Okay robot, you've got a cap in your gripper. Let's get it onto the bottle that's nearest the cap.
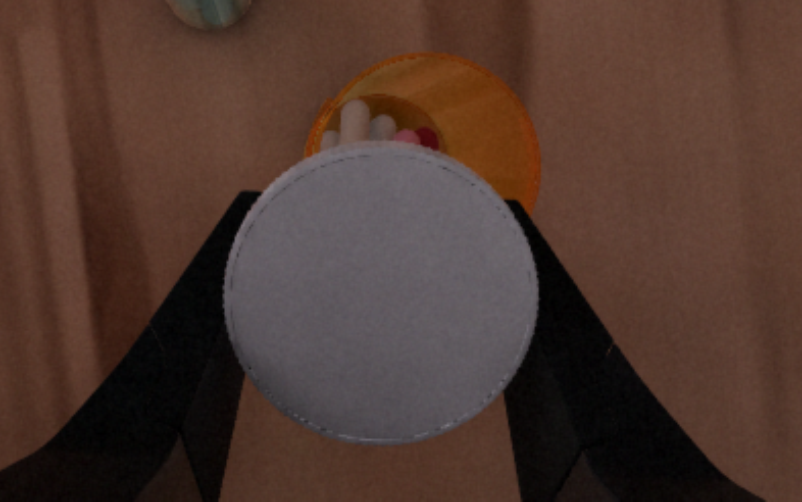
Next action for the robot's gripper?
Tilt the cap's rear end 6° right and 10° toward the top of the picture, pivoting on its leading end. Shift the cap 11.7 mm right and 18.2 mm toward the top of the picture. Then push it straight on.
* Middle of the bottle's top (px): (428, 168)
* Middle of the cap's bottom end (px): (378, 288)
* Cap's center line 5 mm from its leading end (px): (379, 300)
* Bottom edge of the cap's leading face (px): (377, 427)
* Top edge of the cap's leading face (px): (379, 139)
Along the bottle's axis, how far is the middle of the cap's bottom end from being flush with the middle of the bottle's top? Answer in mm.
Can't tell exactly from nearly end-on: about 15 to 30 mm. A look from the side would settle it.
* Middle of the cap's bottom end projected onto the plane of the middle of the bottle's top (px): (362, 270)
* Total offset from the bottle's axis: 21.6 mm
